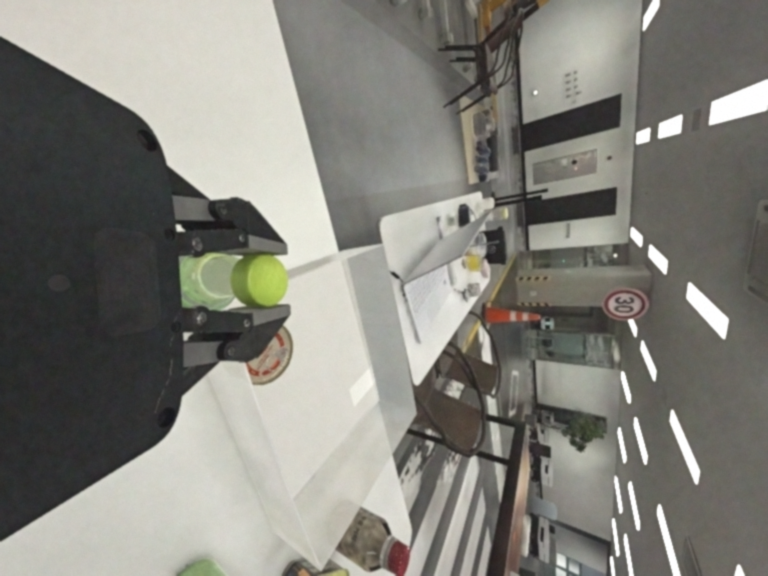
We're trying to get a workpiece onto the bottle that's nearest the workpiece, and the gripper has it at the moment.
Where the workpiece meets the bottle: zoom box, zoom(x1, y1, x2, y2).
zoom(170, 210, 300, 340)
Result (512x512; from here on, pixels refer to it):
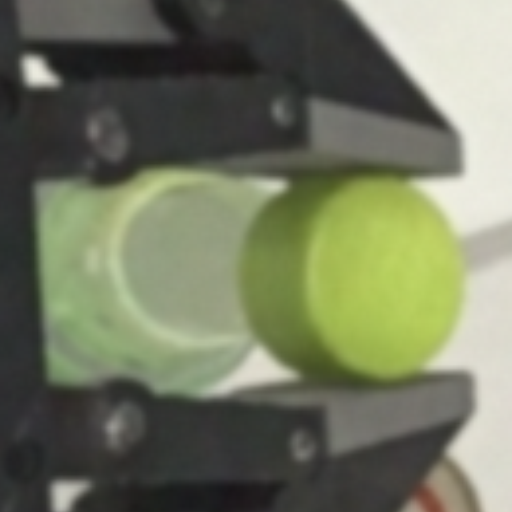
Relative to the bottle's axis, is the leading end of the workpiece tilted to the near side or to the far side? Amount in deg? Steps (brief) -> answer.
If it were straight, the workpiece would be seen about 31° from end-on
It's seen about 41° from end-on
Its tail end leans 41 - 31 = 10° to the far side, so its leading end points to the near side
Final answer: near side, 10°
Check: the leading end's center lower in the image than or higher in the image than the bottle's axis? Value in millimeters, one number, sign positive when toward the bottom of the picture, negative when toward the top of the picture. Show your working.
Leading end at (332, 279), bottle at (239, 257)
Gap along the axis ≈ 29.3 mm
Pushed straight on, it lands at (229, 284)
Its miss has a component of 26.2 px toward the bottom of the picture
Scale that way ≈ 6.18 px/mm
Offset = 26.2 / 6.18 = 4.2 mm
Final answer: 4.2
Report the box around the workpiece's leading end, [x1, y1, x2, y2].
[237, 176, 411, 382]
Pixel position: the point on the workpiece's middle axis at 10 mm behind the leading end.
(382, 277)
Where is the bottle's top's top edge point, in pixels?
(231, 178)
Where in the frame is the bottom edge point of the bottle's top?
(247, 336)
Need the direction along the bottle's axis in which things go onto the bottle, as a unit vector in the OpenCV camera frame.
[-0.83, 0.01, 0.55]
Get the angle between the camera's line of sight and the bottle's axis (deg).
27°
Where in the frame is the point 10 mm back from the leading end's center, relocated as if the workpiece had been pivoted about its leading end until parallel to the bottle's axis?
(372, 277)
